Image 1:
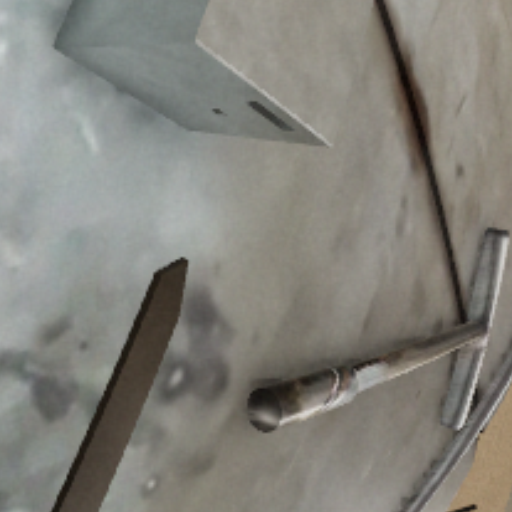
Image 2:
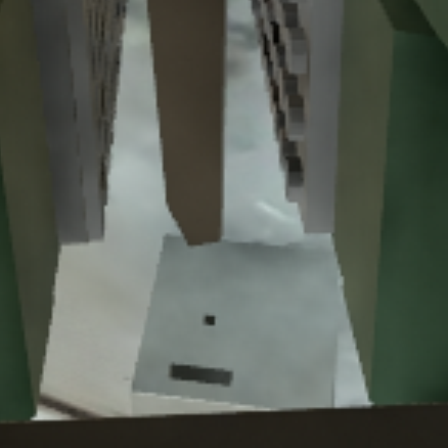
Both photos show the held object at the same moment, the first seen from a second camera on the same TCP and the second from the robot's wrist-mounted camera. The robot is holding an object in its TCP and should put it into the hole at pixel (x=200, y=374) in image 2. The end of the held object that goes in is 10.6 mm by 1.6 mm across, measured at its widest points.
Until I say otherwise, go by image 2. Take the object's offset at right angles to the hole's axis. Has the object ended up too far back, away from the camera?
Yes

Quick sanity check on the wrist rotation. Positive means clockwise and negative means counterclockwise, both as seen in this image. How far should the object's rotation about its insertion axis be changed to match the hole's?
-11°

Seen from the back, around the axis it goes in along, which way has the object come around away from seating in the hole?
Clockwise

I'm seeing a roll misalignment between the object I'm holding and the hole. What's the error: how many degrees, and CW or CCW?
11° CW
